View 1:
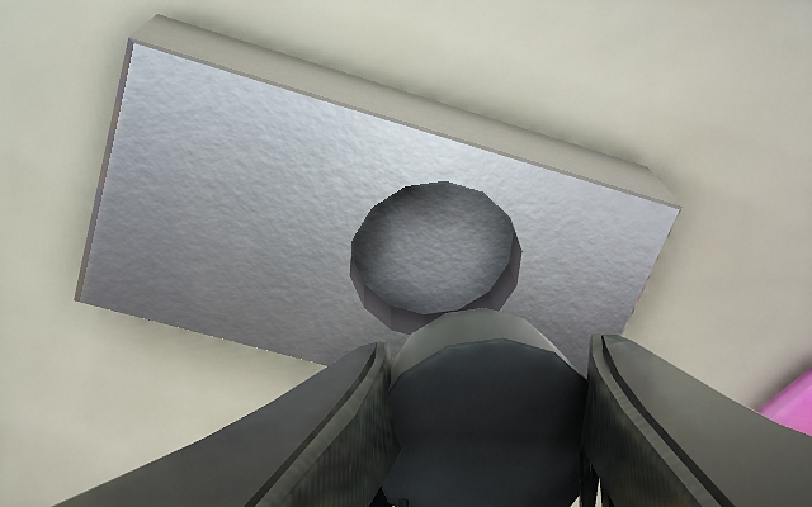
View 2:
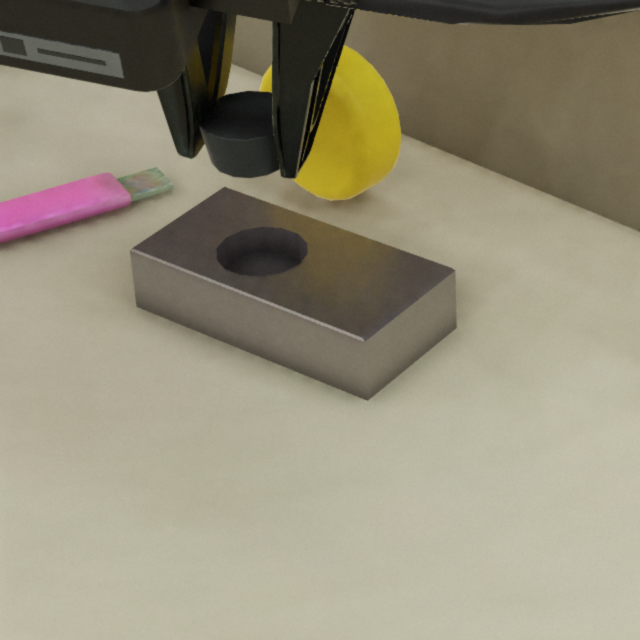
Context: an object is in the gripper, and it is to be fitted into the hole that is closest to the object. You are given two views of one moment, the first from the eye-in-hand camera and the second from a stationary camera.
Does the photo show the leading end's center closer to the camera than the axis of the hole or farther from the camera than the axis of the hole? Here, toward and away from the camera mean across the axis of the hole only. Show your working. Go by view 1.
View 1: leading end at x=473, y=382, hole at x=435, y=263
View 2: leading end at x=251, y=159, hole at x=261, y=251
Let g be the gap along the axis, d the offset away from view 1's camera, and s the offset to the right in view 1
s ≈ 1.7 mm
In view 1 it looks 13.3 mm out along the axis: 0.42 g + 0.91 d - 0.02 s = 13.3
In view 2 it looks 21.3 mm out along the axis: 0.85 g + 0.51 d + 0.12 s = 21.3
Solving: g = 22.2 mm, d = 4.4 mm
So: farther
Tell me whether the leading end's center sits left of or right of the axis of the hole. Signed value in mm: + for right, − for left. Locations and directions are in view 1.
+1.7
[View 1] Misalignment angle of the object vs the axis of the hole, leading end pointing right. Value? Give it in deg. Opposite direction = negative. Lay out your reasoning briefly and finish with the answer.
Leading end at x=473, y=382
10 mm back along its center line: x=485, y=435
If it were straight, that would be at x=485, y=436
The difference has a component of 0.6 px right
At about 10.34 px/mm, that's 0.6 / 10.34 = 0.1 mm
Its tail end leans asin(0.1 / 10) = 1° that way, so its leading end points left
So: -1
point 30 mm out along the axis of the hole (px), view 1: x=458, y=389
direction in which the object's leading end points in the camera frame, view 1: [-0.04, -0.38, 0.92]
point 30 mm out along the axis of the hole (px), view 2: x=252, y=139
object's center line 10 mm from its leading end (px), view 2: x=247, y=121
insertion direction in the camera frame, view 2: [0.05, 0.83, 0.56]
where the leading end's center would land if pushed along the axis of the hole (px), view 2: x=258, y=241
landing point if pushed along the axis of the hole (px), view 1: x=454, y=291
